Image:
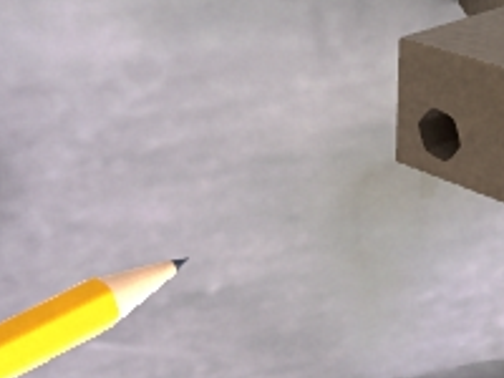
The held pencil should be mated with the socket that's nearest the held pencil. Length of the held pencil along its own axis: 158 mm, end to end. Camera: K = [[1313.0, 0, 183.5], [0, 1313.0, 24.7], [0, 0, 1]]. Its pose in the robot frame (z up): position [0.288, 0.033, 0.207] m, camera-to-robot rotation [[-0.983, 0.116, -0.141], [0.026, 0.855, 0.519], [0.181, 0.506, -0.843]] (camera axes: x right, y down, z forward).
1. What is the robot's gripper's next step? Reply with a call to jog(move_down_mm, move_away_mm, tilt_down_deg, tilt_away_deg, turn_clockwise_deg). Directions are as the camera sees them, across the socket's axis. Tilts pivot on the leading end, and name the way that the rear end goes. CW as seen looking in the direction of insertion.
jog(-3.9, -4.3, -4, 2, 0)
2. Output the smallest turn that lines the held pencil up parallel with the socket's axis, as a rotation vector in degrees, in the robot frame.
[2, 4, -1]
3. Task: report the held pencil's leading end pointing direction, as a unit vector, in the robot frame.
[-0.84, 0.13, -0.53]
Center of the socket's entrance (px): [439, 134]
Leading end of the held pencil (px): [189, 258]
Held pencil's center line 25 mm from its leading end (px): [48, 329]
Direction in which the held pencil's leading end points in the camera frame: [0.73, -0.26, 0.63]
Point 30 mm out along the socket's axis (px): [306, 184]
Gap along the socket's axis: 51.4 mm
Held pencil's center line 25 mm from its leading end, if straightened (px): [40, 316]
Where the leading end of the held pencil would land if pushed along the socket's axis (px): [430, 163]
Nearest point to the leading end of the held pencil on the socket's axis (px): [195, 225]
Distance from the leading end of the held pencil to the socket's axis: 5.8 mm
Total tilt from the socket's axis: 5°
